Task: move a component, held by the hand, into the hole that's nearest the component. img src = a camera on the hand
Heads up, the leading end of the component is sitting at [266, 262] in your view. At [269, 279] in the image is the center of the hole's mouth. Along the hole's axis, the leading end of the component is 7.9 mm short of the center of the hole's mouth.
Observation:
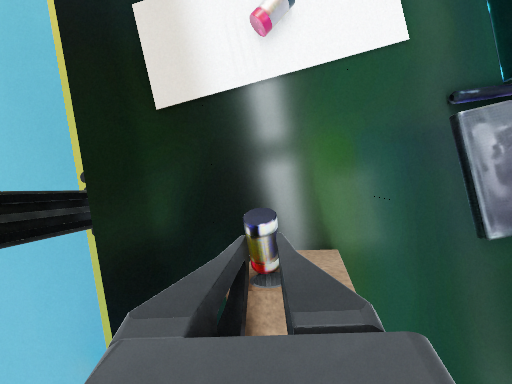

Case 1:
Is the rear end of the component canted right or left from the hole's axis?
Left
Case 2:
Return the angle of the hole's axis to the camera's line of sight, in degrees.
68 degrees
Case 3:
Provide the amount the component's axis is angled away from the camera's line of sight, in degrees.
47 degrees
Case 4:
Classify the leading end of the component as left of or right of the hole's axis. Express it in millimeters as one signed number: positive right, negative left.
-1.3
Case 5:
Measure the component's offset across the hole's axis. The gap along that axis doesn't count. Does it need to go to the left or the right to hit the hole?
right
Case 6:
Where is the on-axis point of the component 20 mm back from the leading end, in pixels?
[262, 236]
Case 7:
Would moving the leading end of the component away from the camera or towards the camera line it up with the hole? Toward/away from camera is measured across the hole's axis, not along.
Towards
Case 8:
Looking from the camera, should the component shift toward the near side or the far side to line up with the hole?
Near side
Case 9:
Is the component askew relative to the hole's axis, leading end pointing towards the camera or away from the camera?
Away
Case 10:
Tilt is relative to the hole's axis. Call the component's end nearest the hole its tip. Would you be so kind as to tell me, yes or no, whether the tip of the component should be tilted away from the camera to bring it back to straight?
No
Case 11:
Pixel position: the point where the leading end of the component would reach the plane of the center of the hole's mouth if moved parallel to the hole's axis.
[267, 275]
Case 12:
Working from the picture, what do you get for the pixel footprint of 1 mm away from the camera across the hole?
0.7
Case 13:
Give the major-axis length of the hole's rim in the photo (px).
34 px
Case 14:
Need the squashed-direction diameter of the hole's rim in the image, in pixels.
13 px
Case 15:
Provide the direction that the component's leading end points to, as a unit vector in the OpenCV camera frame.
[0.13, 0.90, 0.43]
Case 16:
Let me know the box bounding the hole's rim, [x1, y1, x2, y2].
[253, 273, 286, 286]
